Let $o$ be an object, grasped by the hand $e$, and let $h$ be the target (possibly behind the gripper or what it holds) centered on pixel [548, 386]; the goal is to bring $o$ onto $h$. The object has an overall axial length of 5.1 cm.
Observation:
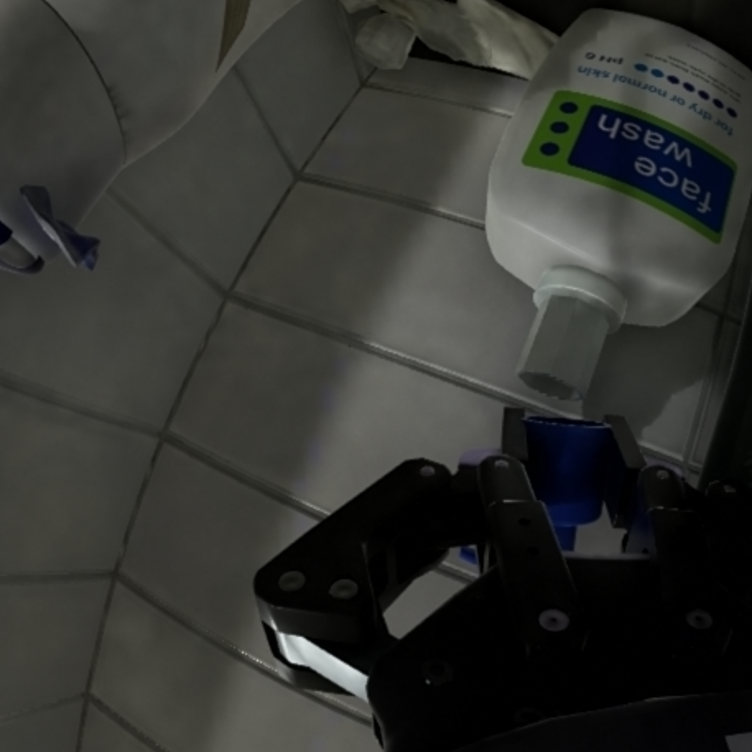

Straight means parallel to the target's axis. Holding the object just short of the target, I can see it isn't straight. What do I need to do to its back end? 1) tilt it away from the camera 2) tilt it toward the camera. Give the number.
2
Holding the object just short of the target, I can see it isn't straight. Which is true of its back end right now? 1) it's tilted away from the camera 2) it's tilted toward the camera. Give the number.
1
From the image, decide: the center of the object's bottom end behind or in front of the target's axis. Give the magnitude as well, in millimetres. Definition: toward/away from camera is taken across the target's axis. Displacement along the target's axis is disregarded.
2.4 mm in front
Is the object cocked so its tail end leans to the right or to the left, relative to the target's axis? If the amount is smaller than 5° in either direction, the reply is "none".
Right
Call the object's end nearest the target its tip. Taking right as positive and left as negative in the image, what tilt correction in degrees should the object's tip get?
15°
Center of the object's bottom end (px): [566, 421]
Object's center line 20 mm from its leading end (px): [560, 481]
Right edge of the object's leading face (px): [612, 425]
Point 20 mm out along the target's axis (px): [528, 441]
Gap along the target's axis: 9.8 mm
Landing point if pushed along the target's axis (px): [575, 393]
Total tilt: 23°
